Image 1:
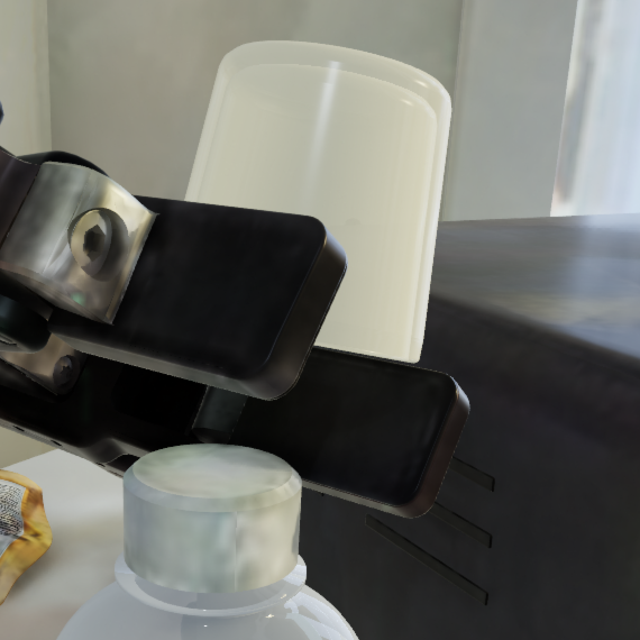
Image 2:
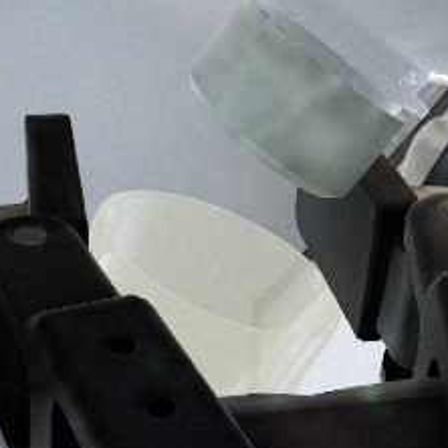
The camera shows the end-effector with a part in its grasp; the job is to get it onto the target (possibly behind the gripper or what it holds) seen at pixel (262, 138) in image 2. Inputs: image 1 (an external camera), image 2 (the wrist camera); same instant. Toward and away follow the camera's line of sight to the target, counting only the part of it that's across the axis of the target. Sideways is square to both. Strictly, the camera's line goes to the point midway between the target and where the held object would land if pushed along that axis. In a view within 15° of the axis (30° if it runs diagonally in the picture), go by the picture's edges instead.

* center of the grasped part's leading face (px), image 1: (287, 339)
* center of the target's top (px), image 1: (212, 468)
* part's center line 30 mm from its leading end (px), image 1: (326, 132)
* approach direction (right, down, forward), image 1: [-0.03, 0.93, 0.37]
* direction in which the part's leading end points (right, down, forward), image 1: [-0.18, 0.97, 0.16]
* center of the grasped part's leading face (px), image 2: (222, 257)
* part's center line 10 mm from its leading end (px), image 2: (195, 313)
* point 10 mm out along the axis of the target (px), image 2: (215, 194)
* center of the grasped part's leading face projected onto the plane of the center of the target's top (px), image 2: (306, 159)
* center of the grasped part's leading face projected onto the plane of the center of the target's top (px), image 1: (281, 461)

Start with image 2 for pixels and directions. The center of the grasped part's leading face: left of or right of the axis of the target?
right

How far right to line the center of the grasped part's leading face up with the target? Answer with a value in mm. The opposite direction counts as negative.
-7

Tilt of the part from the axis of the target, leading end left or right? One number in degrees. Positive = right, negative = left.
-14

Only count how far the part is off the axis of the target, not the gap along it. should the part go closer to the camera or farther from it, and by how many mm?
closer to the camera, 9 mm

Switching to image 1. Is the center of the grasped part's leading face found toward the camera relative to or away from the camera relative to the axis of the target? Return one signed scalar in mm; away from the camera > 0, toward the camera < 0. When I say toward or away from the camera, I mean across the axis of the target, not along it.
+4
